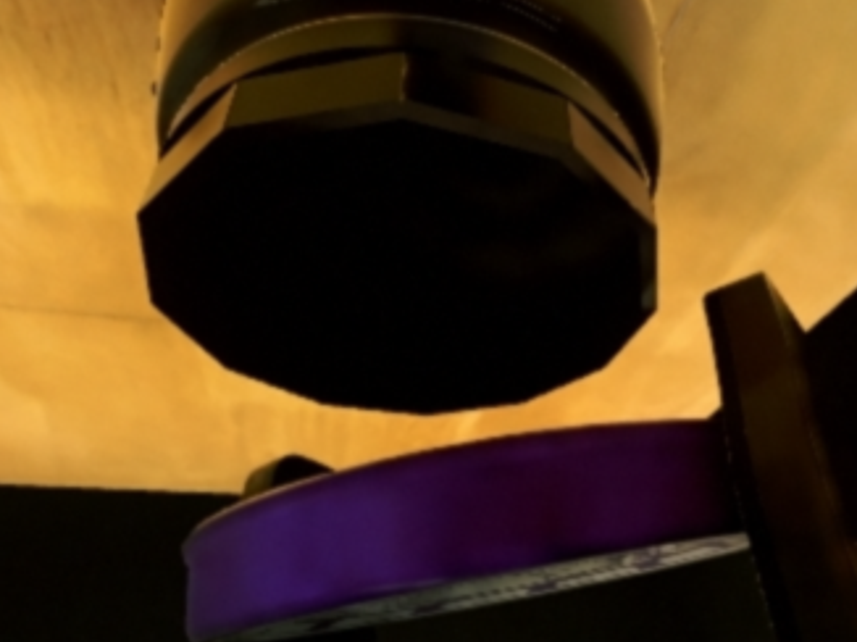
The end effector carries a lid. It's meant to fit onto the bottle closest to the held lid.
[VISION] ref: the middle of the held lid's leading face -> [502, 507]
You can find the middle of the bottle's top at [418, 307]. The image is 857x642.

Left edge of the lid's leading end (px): [202, 556]
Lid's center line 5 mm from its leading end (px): [508, 551]
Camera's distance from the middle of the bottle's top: 7.9 cm
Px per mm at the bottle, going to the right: 8.4
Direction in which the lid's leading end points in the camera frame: [-0.18, -0.89, 0.42]
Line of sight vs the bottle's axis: 54.8 deg
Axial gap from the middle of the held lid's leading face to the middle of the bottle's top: 21 mm
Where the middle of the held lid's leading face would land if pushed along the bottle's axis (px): [497, 358]
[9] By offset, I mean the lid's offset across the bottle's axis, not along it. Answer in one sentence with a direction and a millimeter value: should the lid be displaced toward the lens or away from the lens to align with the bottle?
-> It should be displaced 12 mm toward the lens.
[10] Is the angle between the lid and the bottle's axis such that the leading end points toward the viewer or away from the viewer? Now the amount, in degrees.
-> Toward, 8.8 deg
